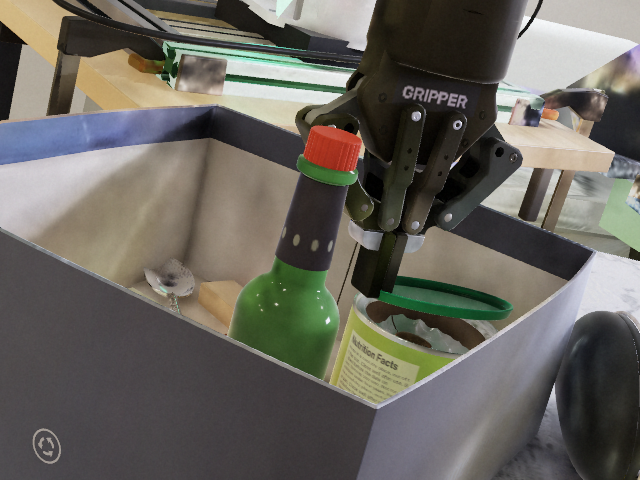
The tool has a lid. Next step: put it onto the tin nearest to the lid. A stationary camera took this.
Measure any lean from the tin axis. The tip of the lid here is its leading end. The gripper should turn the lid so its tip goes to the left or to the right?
So the tip goes to the left.

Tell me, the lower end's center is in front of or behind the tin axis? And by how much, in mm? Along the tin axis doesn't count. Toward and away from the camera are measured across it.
behind, 1.1 mm

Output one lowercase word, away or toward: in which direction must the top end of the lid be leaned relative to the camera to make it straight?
toward

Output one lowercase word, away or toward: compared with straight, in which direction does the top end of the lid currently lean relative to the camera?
away
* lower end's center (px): (433, 302)
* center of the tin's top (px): (428, 319)
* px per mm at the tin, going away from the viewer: 0.6
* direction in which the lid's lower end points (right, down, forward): [-0.17, 0.98, 0.12]
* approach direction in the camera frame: [-0.25, 0.92, 0.31]
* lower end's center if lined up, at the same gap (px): (433, 303)
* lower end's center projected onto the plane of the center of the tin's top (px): (428, 318)
